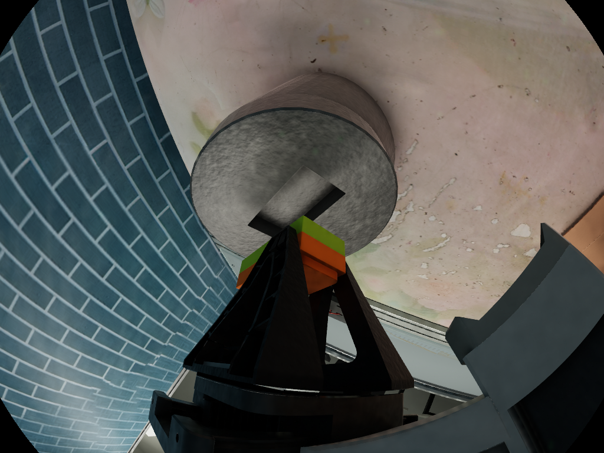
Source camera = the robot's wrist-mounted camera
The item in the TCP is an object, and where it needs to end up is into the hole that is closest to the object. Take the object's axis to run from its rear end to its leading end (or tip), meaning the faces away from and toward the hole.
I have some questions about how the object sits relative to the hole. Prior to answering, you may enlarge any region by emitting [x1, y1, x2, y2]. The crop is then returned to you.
[180, 130, 390, 340]
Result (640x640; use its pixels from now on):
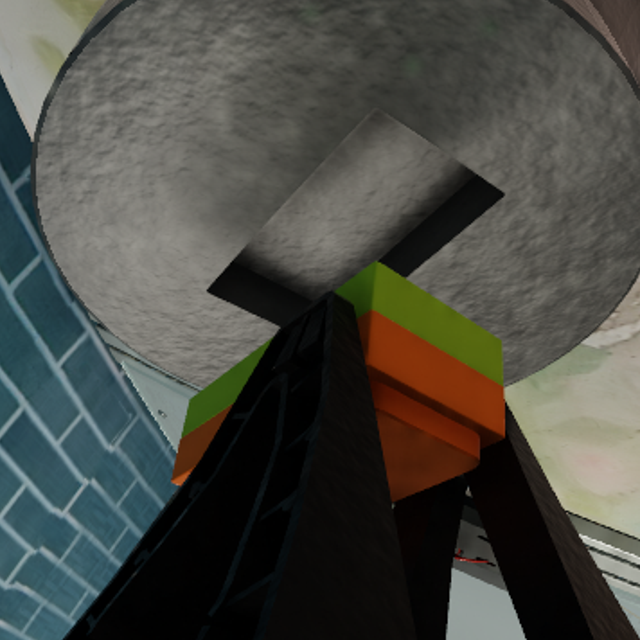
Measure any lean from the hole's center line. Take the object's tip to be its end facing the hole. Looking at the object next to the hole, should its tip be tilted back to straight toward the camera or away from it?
Its tip should be tilted back away from the camera.
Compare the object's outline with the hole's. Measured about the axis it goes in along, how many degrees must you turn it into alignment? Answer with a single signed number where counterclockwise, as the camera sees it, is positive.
+2 degrees
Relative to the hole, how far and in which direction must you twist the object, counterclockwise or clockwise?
Twist it 2° counterclockwise.
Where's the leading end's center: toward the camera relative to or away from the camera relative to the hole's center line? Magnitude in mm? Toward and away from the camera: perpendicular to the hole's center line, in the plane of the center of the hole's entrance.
0 mm
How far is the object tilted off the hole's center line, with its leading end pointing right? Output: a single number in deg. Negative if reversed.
4
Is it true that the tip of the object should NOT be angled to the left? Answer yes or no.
no
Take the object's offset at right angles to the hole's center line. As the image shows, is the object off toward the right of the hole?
No
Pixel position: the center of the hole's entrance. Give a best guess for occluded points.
[344, 245]
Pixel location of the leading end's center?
[330, 374]
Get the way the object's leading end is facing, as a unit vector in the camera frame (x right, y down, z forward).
[0.07, -0.76, 0.64]
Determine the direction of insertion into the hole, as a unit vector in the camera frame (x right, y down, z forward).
[0.00, -0.75, 0.66]
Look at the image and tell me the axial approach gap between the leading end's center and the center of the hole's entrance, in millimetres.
36 mm
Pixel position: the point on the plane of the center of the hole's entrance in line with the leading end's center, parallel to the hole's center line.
[336, 244]
